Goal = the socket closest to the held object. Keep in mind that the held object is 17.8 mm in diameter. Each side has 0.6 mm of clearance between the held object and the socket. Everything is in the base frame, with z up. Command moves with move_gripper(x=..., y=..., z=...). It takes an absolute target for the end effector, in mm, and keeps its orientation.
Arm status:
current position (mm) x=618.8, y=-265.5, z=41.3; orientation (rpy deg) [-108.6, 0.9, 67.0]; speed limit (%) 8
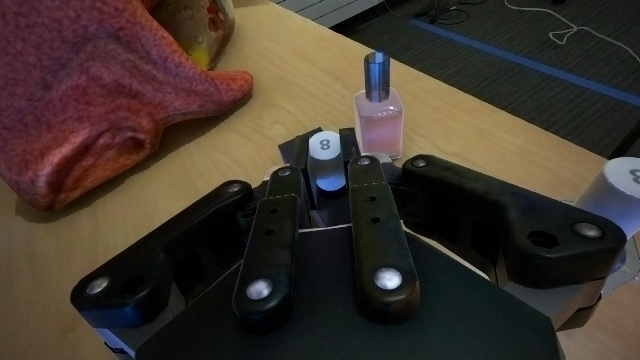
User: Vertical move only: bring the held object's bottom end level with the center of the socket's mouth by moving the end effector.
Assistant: move_gripper(x=618.8, y=-265.5, z=37.8)
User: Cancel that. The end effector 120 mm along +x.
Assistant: move_gripper(x=738.8, y=-265.5, z=41.3)
